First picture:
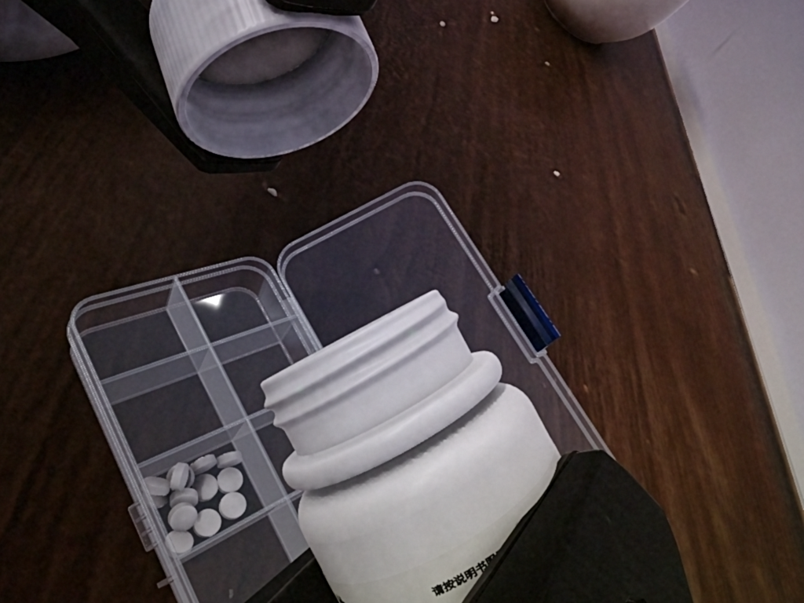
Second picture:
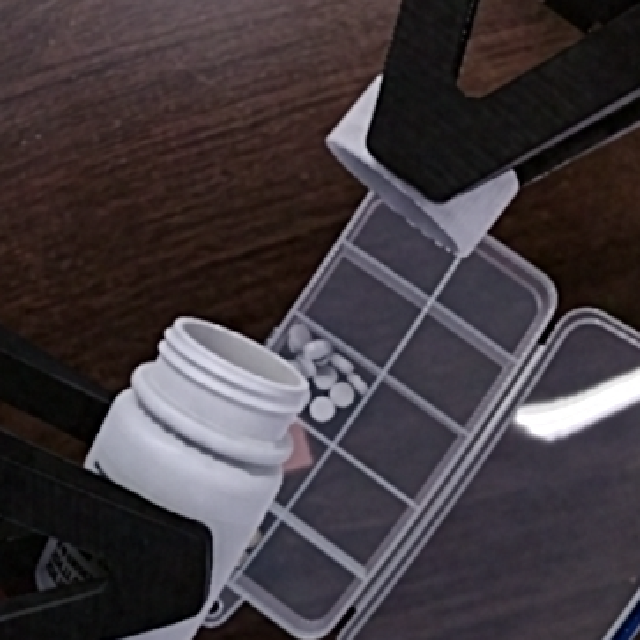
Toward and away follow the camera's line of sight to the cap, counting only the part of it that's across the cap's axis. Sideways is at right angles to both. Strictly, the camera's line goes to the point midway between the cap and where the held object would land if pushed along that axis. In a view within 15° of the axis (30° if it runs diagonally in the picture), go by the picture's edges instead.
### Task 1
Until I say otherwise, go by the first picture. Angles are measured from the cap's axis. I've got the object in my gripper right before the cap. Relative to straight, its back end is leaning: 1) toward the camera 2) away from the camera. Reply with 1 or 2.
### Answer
2
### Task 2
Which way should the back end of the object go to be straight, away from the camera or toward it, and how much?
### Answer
Toward the camera, 13 degrees.
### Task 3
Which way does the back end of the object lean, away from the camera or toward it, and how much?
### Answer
Away from the camera, 13 degrees.
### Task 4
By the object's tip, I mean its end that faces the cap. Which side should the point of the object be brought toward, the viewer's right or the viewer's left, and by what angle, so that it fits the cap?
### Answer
The viewer's right, 7°
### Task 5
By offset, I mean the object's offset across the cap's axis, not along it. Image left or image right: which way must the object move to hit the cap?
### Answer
Image right
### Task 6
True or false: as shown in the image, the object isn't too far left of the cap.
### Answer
False
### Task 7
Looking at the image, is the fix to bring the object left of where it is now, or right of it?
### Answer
The fix is to bring it right.
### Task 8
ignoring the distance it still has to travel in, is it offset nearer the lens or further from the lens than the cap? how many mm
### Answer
nearer the lens, 1.6 mm
